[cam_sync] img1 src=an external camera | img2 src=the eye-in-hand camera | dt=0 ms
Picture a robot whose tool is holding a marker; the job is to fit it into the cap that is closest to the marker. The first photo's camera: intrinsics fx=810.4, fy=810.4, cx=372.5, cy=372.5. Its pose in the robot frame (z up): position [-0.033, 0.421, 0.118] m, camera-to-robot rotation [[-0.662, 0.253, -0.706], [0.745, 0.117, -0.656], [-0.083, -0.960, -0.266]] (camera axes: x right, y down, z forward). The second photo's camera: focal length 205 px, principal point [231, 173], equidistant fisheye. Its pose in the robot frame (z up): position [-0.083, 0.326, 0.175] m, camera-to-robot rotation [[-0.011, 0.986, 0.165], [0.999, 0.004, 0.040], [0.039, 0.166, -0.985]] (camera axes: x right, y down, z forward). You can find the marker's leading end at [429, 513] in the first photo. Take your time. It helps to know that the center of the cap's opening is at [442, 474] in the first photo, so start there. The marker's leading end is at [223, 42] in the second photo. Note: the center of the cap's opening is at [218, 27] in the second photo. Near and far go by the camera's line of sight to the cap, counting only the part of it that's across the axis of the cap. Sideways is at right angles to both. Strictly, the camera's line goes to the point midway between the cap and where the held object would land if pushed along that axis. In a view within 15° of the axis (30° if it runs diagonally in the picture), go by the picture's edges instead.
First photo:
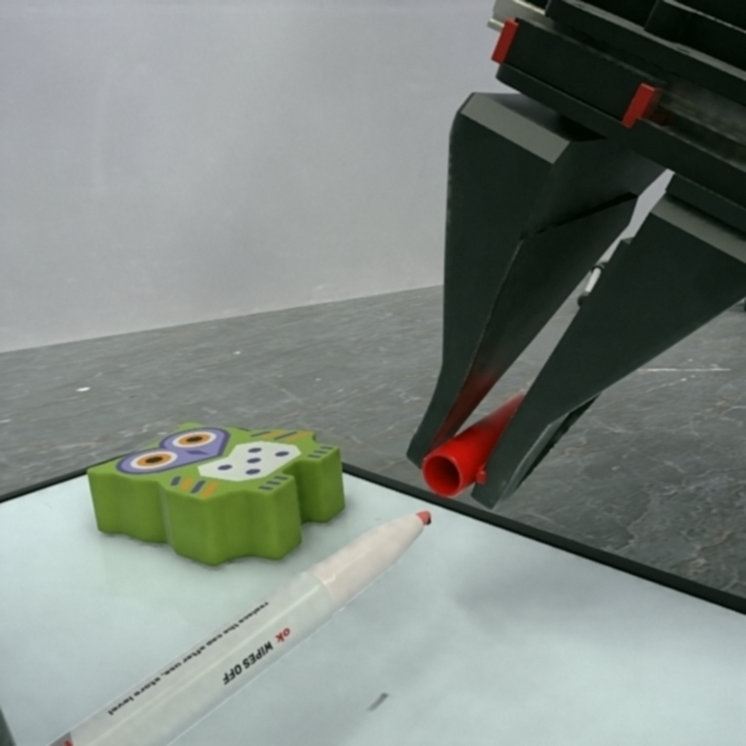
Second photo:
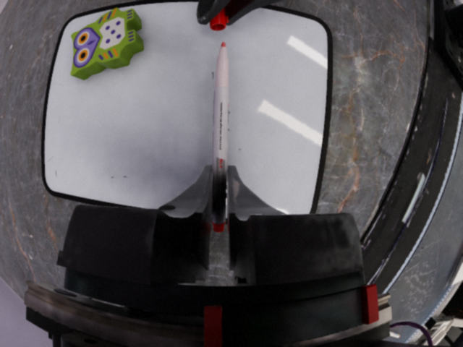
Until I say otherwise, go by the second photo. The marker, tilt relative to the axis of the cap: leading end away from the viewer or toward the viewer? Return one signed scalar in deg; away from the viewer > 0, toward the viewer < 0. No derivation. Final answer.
-4

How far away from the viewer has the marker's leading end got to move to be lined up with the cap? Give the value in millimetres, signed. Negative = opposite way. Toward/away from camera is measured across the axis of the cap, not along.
-4.0

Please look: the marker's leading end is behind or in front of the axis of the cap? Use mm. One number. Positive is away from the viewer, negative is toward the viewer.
4.0

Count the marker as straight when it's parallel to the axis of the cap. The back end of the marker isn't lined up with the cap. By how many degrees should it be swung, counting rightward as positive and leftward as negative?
+6°

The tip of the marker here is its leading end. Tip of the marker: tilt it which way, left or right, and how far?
6° to the left
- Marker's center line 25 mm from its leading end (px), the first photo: [344, 575]
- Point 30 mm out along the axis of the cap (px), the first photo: [357, 534]
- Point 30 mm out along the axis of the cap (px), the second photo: [221, 66]
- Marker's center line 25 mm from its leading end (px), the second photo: [222, 76]
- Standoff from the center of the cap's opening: 10.2 mm
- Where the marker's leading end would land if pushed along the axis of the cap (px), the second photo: [222, 29]
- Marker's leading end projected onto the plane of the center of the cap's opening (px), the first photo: [455, 494]

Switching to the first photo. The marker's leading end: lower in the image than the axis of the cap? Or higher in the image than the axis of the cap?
Lower

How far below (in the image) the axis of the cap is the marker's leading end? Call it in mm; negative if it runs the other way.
4.9
